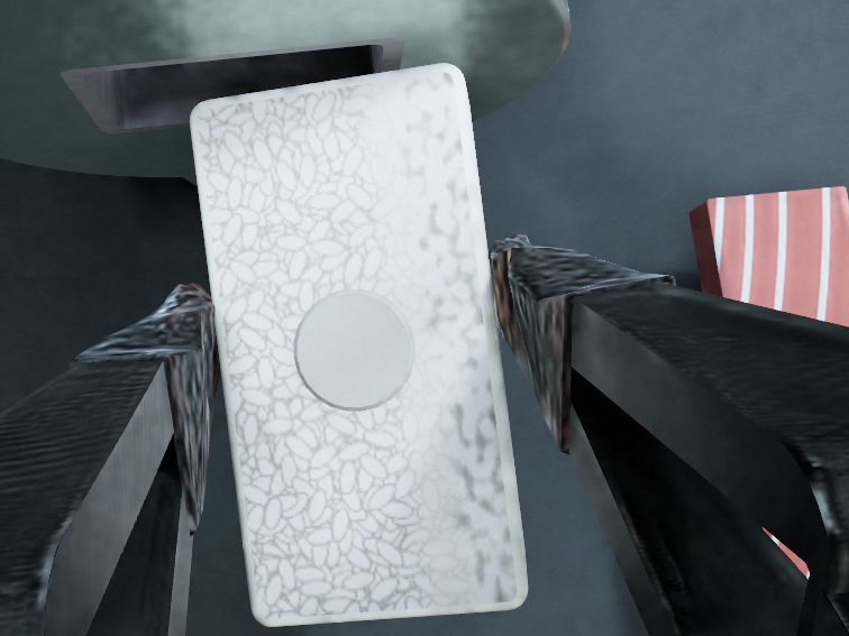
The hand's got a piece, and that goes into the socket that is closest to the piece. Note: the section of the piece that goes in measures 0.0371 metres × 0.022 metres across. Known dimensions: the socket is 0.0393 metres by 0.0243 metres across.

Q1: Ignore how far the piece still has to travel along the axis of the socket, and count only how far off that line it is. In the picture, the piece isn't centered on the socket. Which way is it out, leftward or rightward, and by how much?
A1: Rightward, 13 mm
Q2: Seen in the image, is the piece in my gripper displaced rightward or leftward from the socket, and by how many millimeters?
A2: Rightward, 13 mm
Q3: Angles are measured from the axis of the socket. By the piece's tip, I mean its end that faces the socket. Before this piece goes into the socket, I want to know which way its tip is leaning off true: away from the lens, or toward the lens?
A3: Toward the lens
